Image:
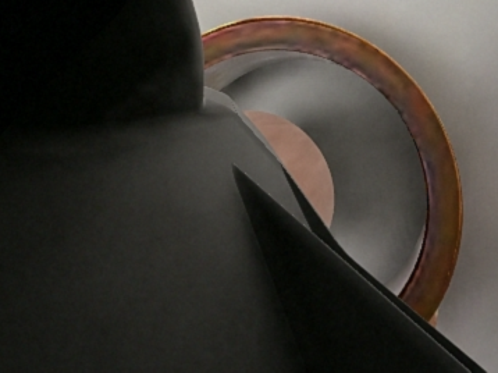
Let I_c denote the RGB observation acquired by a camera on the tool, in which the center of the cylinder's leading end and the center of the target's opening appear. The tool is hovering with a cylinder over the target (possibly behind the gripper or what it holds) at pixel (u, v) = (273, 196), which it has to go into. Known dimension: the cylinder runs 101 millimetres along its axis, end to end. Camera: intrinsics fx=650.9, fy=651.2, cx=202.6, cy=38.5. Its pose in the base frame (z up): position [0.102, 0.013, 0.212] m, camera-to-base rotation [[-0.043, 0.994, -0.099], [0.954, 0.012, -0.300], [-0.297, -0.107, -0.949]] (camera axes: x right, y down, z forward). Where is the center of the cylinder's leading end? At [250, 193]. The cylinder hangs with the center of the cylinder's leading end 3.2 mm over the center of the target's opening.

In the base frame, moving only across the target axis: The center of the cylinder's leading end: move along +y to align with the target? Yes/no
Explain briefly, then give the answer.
Move right ≈ 5.5 mm, along [-0.05, 1.00, 0.00]
Move down in the image ≈ 1.0 mm, along [1.00, 0.05, 0.00]
y: 5.5 × 1.0 + 1.0 × 0.05 = 5.6 mm
=> yes
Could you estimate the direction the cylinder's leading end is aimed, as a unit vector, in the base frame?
[-0.02, -0.01, -1.00]
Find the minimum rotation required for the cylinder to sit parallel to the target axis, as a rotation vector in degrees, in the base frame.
[1, -1, 0]
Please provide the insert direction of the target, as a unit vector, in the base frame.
[0.00, 0.00, -1.00]
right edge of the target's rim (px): [431, 202]
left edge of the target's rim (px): [136, 191]
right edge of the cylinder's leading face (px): [334, 196]
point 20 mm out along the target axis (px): [257, 207]
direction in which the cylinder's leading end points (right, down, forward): [0.29, 0.09, 0.95]
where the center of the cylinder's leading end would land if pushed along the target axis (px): [253, 192]
